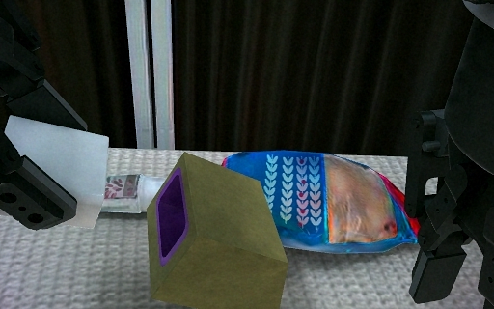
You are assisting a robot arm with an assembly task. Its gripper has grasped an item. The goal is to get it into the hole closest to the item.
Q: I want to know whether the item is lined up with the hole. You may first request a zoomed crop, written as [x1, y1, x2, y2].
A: [20, 19, 310, 309]
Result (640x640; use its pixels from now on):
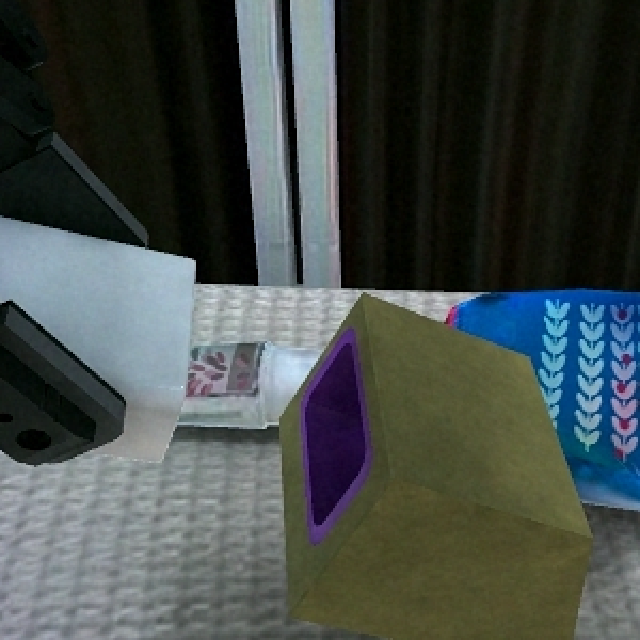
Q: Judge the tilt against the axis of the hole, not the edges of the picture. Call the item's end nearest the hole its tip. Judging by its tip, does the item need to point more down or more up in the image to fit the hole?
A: down
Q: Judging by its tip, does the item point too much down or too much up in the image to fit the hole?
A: up
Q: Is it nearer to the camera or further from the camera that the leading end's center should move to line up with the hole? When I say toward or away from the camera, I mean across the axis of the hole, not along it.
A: Further
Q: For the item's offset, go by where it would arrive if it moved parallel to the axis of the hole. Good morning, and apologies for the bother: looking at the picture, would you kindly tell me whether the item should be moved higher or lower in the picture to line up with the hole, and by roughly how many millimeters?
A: Lower, by 5.5 mm
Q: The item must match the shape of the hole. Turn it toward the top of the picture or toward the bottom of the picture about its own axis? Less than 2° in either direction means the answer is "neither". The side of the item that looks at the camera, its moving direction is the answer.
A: Up
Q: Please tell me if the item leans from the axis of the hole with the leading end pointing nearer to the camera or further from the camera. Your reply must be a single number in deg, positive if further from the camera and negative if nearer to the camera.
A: -5
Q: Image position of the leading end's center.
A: (179, 357)
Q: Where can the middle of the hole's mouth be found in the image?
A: (333, 430)
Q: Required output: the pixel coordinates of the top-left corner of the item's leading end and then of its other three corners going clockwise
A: (198, 251), (187, 399), (158, 473), (172, 323)
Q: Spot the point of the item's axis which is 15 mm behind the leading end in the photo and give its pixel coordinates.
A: (113, 345)
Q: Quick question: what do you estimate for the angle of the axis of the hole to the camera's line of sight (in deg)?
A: 68
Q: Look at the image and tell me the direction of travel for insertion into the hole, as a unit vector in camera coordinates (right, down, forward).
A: [0.82, 0.34, 0.47]
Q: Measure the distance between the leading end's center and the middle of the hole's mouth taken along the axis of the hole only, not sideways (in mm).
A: 49.0
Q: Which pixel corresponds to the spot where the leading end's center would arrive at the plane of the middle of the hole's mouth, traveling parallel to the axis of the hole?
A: (360, 417)
